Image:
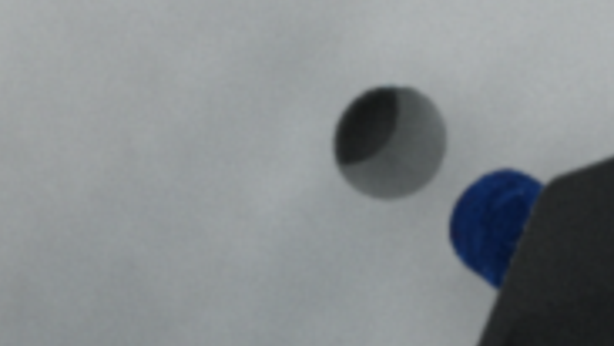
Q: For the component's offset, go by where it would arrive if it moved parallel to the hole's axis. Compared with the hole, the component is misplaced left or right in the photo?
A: Right
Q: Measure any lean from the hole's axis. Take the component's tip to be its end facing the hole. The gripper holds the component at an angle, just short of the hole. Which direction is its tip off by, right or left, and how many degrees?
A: Left, 7 degrees
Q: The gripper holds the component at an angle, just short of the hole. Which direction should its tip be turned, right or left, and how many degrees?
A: Right, 7 degrees
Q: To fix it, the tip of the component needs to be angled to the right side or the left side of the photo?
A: It needs to be angled to the right side.
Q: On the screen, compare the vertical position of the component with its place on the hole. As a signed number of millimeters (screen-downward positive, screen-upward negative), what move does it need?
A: -3 mm
